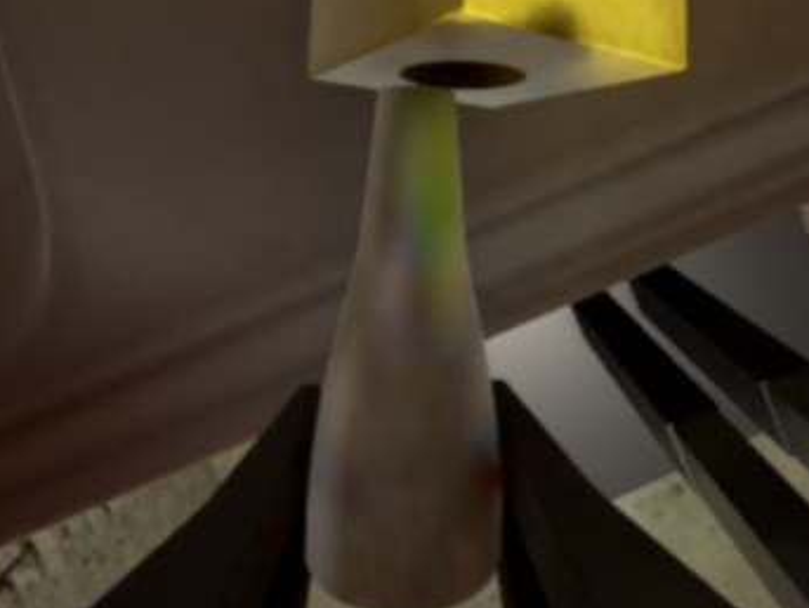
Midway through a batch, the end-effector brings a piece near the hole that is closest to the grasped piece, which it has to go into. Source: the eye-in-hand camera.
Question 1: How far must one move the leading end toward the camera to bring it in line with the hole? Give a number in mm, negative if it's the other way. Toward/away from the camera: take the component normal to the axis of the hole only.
-4.2

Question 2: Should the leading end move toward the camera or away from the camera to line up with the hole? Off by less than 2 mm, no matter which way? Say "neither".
Away

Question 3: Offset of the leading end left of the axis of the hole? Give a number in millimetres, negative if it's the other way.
7.2

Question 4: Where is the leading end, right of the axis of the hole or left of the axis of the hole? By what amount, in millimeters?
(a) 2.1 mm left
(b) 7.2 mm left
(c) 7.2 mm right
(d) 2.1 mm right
b

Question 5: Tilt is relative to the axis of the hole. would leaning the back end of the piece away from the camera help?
no

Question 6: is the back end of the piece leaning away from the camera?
yes
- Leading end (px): x=416, y=89
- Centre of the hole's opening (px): x=462, y=76
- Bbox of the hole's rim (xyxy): [399, 60, 527, 89]
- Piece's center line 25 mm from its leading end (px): x=412, y=251
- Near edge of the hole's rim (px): x=465, y=60
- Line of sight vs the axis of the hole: 77°
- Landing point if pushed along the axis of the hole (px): x=417, y=69
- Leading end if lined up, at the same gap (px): x=462, y=96
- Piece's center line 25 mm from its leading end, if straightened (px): x=411, y=252
